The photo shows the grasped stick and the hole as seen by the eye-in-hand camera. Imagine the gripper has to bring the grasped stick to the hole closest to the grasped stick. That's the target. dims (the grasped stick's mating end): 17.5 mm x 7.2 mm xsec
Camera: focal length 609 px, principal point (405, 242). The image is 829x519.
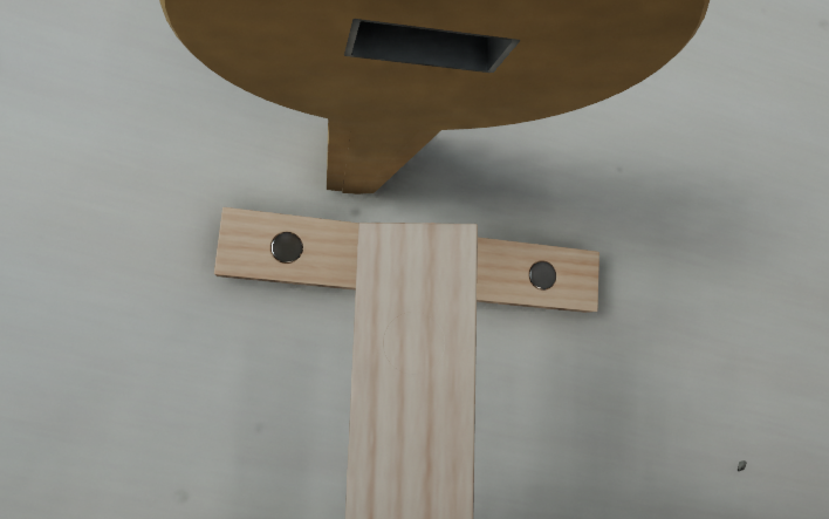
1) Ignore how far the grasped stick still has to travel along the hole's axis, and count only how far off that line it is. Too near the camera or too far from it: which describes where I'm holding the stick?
Too far from it.

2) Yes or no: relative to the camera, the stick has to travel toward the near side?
Yes

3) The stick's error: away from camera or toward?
Away from the camera.

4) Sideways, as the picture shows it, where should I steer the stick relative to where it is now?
Further right

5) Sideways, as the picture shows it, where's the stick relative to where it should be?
Too far left

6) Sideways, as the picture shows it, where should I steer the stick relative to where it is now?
Further right
